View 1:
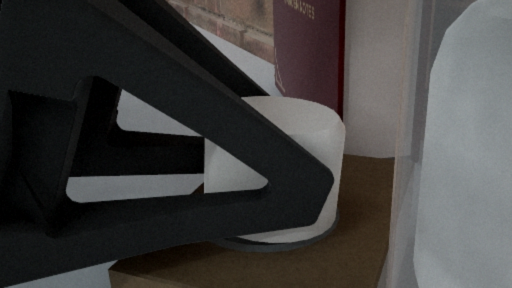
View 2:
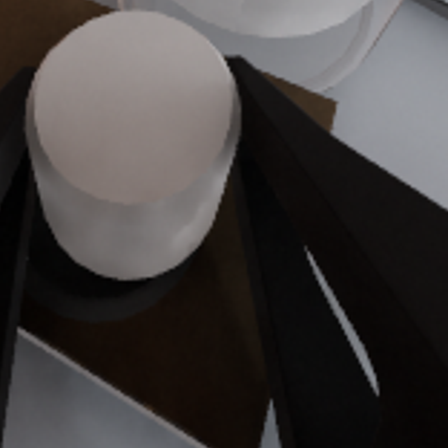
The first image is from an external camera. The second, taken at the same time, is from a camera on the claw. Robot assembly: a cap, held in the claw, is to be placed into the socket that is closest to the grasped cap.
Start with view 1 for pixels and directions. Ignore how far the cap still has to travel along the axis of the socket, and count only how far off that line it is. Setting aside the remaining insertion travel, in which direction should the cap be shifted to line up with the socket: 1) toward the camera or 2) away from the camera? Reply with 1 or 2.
2
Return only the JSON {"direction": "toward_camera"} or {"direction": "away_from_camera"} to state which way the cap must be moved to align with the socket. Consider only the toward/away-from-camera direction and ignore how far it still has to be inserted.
{"direction": "away_from_camera"}
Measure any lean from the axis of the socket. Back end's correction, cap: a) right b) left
b
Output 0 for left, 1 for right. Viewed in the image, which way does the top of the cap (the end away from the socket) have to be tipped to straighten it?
0
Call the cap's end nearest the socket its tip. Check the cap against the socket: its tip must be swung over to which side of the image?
Right
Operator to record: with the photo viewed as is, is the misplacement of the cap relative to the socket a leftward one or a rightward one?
Rightward
